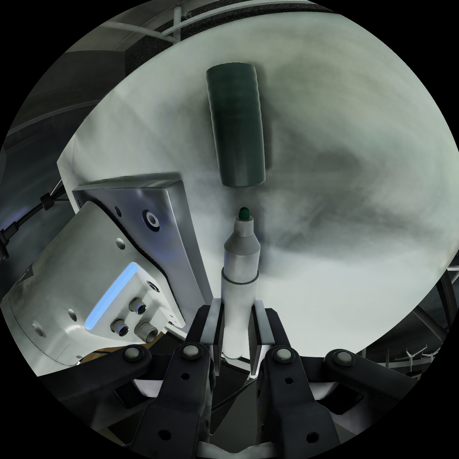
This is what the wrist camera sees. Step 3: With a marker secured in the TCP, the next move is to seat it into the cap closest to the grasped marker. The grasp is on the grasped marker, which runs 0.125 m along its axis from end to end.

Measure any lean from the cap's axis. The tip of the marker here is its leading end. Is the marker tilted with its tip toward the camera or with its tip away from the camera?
It's tilted 9.0° with its tip away from the camera.
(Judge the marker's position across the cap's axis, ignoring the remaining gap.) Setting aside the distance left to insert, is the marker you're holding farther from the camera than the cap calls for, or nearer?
Nearer
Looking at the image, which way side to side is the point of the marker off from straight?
Right
